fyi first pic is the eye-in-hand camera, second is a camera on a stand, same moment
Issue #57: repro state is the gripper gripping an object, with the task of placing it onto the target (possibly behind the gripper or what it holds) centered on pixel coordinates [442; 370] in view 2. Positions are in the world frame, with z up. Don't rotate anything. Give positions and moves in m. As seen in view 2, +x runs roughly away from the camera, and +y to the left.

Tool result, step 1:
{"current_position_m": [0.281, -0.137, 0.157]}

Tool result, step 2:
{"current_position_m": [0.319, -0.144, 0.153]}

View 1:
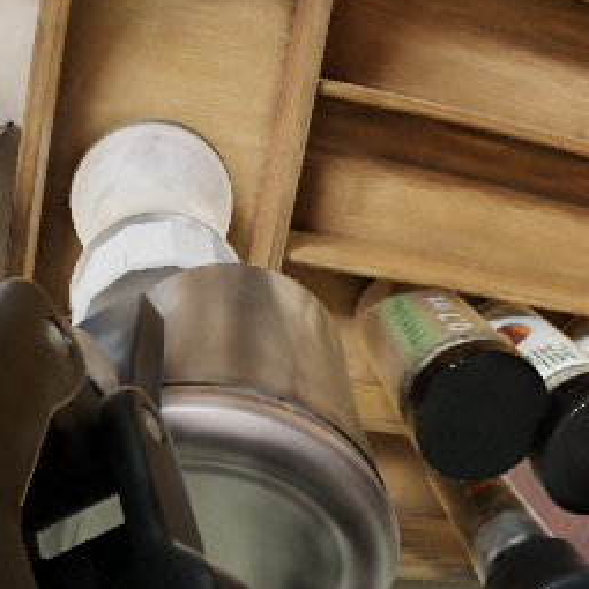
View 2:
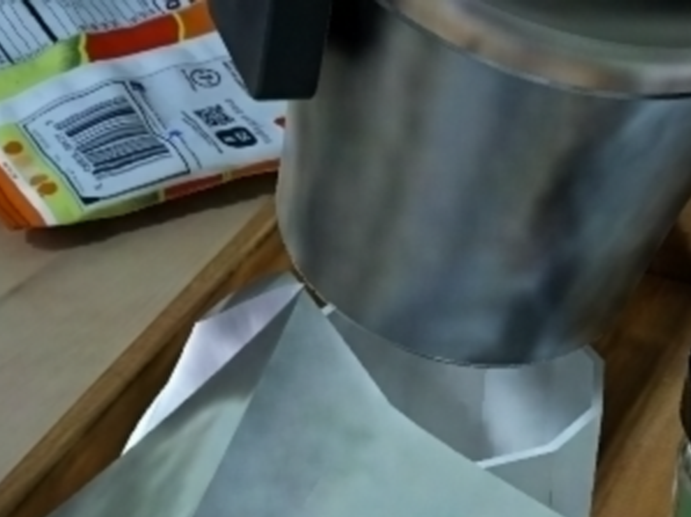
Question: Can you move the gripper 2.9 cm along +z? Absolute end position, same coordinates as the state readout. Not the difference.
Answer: [0.319, -0.144, 0.182]

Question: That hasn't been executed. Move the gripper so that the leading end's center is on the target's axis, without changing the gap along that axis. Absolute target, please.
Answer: [0.304, -0.145, 0.153]
